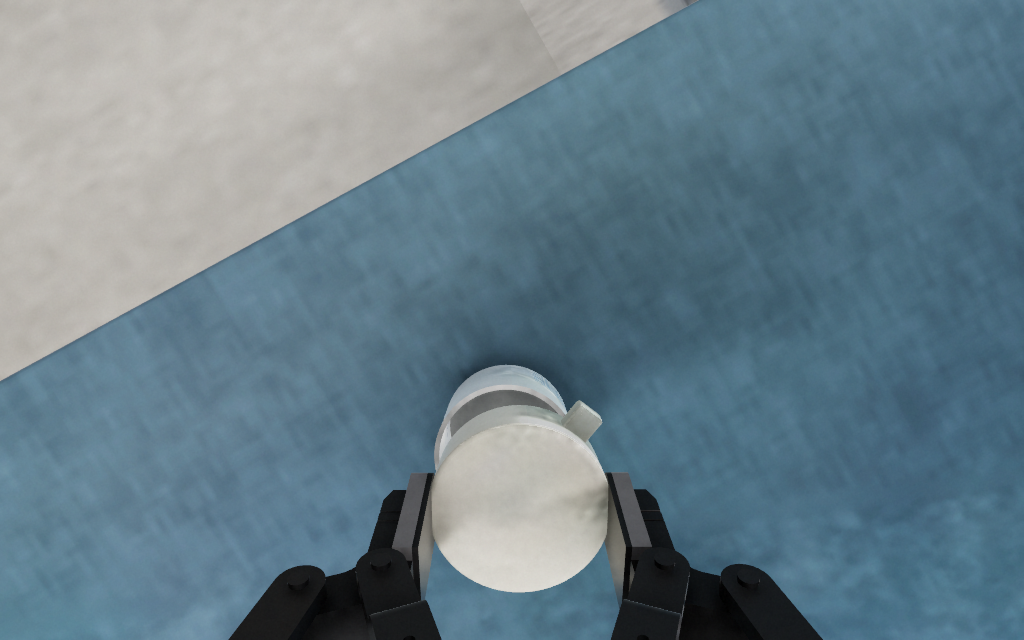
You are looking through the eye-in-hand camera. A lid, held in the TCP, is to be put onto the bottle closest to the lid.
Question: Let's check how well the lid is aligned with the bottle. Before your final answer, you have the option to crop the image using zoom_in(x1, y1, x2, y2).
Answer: zoom_in(330, 320, 650, 640)
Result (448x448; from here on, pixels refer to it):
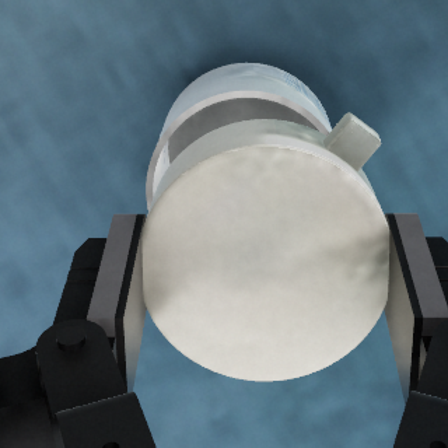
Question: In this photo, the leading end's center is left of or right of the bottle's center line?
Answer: Right
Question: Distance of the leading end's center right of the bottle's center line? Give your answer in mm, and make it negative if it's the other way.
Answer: 3.9
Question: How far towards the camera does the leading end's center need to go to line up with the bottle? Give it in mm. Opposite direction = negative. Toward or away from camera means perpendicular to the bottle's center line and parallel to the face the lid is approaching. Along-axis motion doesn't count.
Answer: 6.4
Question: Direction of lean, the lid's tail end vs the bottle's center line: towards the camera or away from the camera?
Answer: Away
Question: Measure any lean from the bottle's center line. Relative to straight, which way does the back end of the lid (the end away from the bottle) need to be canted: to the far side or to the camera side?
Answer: Camera side
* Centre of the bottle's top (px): [246, 190]
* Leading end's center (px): [264, 227]
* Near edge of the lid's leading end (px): [262, 118]
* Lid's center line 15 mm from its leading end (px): [265, 259]
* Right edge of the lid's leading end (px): [379, 224]
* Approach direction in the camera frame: [-0.01, -0.07, 1.00]
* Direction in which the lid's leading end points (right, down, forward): [-0.01, -0.21, 0.98]
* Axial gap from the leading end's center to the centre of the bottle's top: 8.7 mm
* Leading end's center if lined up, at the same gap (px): [246, 201]
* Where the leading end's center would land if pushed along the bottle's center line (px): [263, 216]
